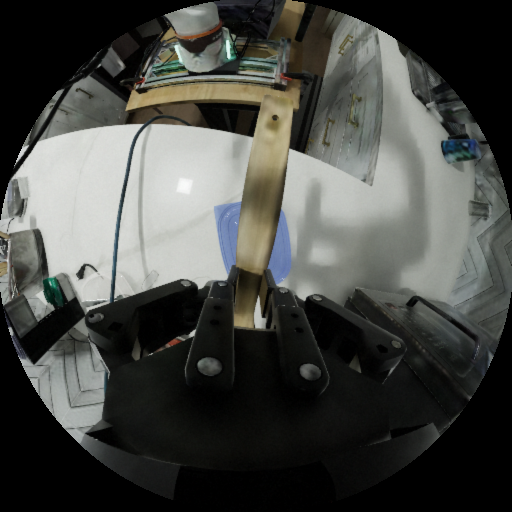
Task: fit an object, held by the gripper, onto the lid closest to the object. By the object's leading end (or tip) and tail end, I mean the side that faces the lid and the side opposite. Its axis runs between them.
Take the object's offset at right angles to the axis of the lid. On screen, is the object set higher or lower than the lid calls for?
higher
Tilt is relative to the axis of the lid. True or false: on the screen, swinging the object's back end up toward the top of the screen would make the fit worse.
False
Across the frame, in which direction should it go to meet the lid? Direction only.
right
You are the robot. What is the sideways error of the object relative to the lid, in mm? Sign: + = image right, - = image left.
-16 mm
